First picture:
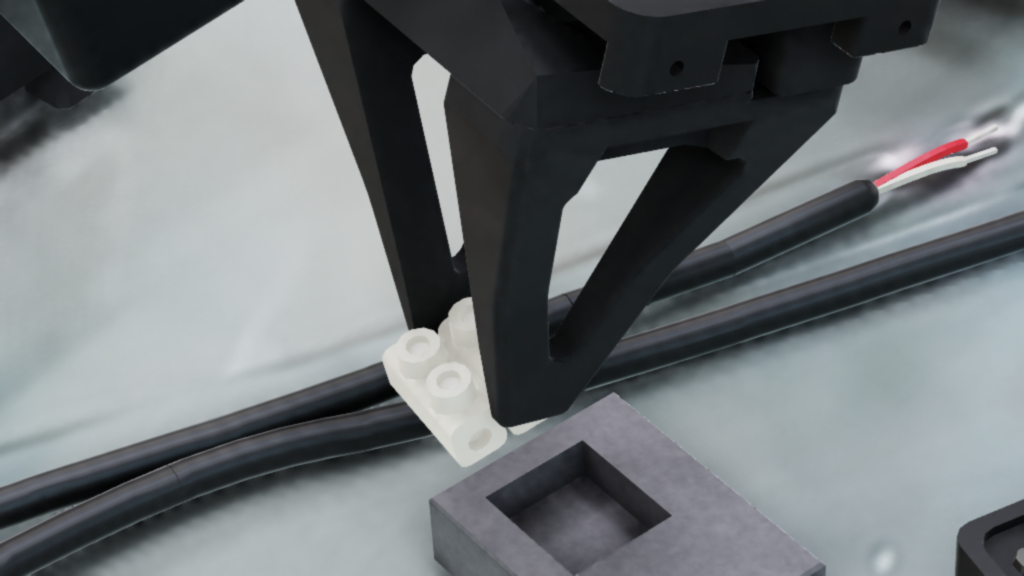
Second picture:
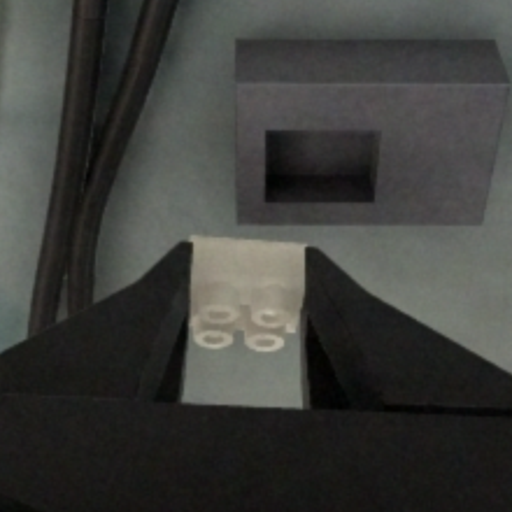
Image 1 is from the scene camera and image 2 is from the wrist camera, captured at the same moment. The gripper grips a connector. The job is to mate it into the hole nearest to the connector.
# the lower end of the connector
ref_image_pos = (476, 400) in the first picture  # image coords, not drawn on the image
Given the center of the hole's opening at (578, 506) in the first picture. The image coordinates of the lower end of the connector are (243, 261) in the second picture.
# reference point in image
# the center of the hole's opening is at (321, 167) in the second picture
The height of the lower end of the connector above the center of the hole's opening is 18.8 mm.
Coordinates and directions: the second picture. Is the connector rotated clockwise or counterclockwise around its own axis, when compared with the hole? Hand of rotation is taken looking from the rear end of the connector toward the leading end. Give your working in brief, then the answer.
Across its leading end, its midline runs from (187, 257) to (299, 265)
Matched to the hole, that would run from (187, 261) to (300, 262)
So it's rolled about 7° clockwise
So: Clockwise
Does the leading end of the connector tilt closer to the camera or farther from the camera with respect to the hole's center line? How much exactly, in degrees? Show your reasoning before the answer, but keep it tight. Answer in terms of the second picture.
If it were straight, the connector would be seen about 51° from end-on
It's seen about 61° from end-on
Its rear end leans 61 - 51 = 10° farther from the camera, so its leading end points closer to the camera
So: Closer, 10°
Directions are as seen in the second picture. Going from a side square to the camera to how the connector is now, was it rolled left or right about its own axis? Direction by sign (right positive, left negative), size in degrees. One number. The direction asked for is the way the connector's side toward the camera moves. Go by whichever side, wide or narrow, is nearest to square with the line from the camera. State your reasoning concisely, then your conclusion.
Across its leading end, its midline runs from (187, 257) to (299, 265)
Square to the camera, that would run from (187, 260) to (300, 262)
So it's rolled about 6° right
So: 6
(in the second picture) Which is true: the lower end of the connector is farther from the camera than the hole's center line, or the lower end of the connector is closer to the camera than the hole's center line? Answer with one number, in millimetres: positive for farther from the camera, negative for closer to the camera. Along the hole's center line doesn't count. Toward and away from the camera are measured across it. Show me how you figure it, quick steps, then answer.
The second picture: leading end at (243, 261), hole at (321, 167)
The first picture: leading end at (476, 400), hole at (578, 506)
Let g be the gap along the axis, d the offset away from the second picture's camera, and s the offset to the right in the second picture
s ≈ -17.3 mm
In the second picture it looks 18.0 mm out along the axis: 0.71 g + 0.7 d + 0.04 s = 18.0
In the first picture it looks 19.2 mm out along the axis: 0.7 g - 0.45 d - 0.55 s = 19.2
Solving: g = 18.8 mm, d = 7.7 mm
So: 7.7
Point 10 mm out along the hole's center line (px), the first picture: (576, 466)
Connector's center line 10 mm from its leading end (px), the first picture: (464, 363)
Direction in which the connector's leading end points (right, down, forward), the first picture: [0.19, 0.66, 0.72]
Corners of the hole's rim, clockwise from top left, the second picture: (265, 130), (381, 130), (374, 203), (264, 202)
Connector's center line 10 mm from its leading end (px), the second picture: (242, 307)
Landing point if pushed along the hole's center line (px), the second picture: (244, 194)
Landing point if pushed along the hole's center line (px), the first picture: (482, 476)
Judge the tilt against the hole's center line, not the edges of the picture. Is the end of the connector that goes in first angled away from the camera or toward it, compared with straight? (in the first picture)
away
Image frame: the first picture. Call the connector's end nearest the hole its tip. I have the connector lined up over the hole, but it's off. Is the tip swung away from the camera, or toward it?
Away from the camera.
